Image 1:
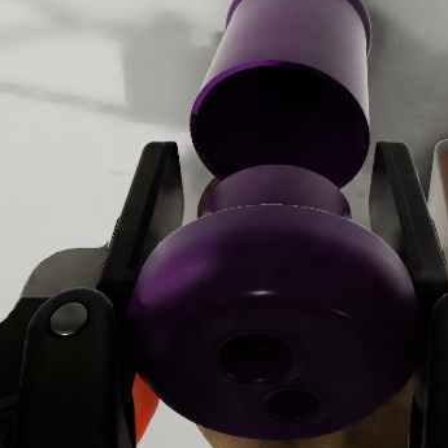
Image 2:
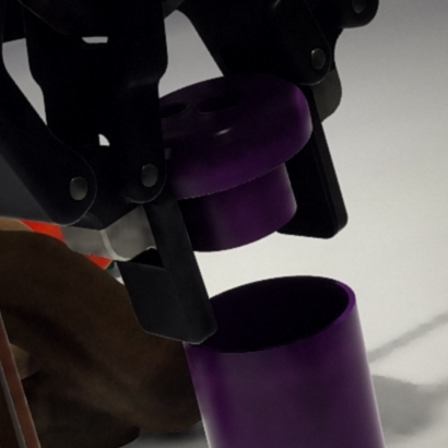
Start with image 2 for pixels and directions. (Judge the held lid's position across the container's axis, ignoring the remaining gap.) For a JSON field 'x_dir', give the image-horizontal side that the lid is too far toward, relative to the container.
left
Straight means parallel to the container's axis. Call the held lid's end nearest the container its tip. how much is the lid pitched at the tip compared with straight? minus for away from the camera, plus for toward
-4°
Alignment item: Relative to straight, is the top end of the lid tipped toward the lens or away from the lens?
The top end is tipped 4° toward the lens.
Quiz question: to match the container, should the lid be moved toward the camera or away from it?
Away from it
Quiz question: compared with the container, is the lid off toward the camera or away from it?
Toward it
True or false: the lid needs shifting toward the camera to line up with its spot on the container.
False
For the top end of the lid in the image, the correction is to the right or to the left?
right
